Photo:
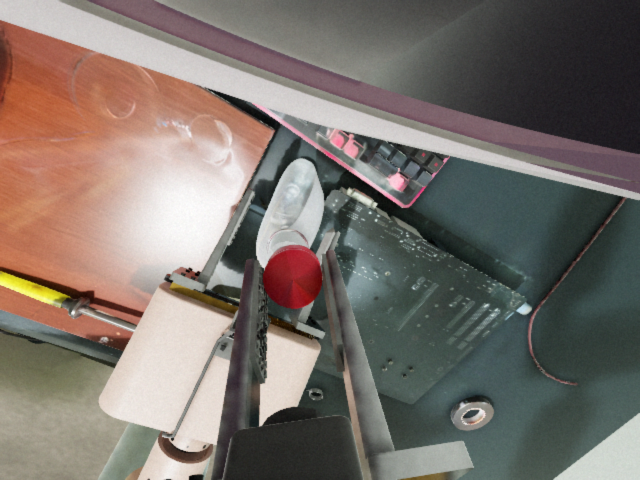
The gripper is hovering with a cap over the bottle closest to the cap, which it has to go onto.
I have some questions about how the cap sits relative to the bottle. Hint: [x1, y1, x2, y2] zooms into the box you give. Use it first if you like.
[210, 190, 350, 330]
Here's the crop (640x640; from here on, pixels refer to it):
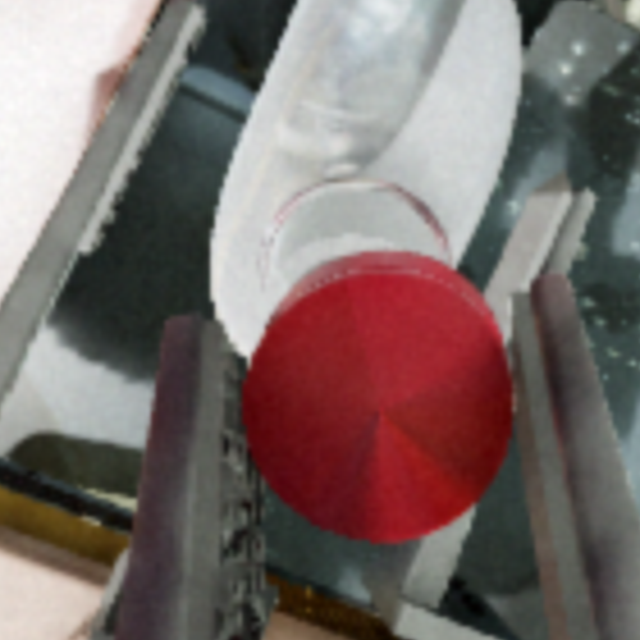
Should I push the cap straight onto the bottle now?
Not yet. Tilt the cap's tail end 16° farther from the camera, pivoting on its leading end. Move the cap 4.4 mm left and 4.9 mm farther from the camera. Then guide it straight on.
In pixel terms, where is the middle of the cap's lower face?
(384, 374)
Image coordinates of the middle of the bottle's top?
(352, 318)
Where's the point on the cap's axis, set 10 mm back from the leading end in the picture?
(382, 393)
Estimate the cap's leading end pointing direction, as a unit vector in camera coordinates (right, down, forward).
[-0.06, -0.11, 0.99]
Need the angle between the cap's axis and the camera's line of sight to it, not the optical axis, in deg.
12
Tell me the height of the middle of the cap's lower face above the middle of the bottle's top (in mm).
24.9
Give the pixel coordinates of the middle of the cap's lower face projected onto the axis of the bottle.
(345, 409)
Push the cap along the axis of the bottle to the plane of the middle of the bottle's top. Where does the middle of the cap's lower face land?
(386, 287)
